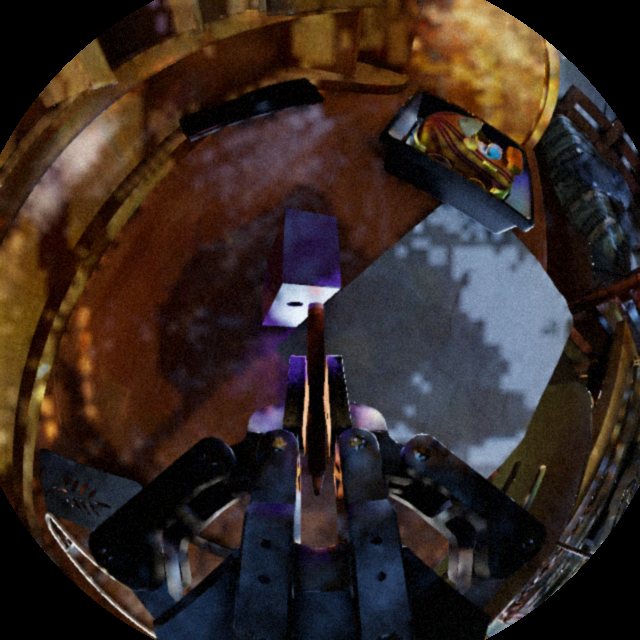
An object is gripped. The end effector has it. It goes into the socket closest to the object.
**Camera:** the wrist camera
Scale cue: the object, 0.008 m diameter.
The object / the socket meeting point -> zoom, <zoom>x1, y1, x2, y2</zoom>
<zoom>290, 260, 390, 360</zoom>
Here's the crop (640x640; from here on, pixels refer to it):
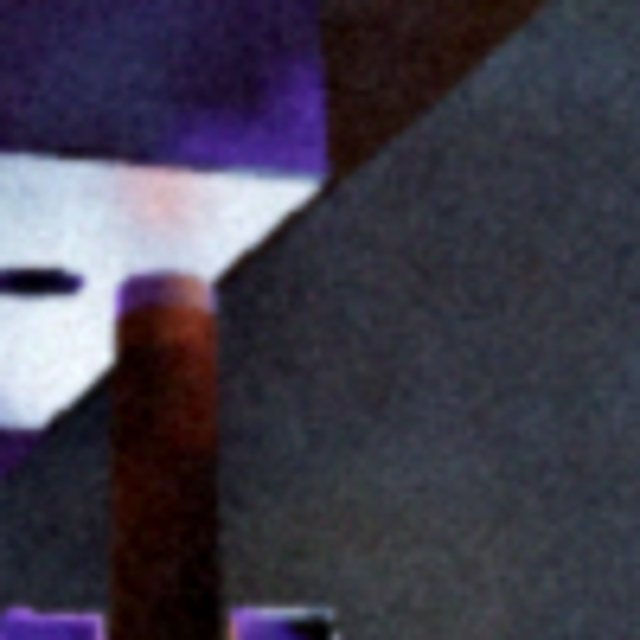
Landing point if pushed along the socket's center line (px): (163, 260)
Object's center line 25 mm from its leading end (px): (165, 606)
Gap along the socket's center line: 2 mm
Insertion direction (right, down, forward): [-0.02, -0.97, 0.23]
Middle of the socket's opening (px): (32, 283)
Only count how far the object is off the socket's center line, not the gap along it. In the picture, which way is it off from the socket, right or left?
right
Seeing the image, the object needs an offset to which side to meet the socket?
The left
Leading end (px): (164, 287)
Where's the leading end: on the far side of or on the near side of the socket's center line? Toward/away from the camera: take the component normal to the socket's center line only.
Near side
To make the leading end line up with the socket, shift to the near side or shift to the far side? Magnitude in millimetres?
Far side, 6 mm
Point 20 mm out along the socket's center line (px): (33, 528)
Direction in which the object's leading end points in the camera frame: [-0.01, -0.95, 0.32]
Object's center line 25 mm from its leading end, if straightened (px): (170, 610)
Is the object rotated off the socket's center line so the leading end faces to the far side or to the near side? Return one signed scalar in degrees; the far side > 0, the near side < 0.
5
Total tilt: 5 degrees
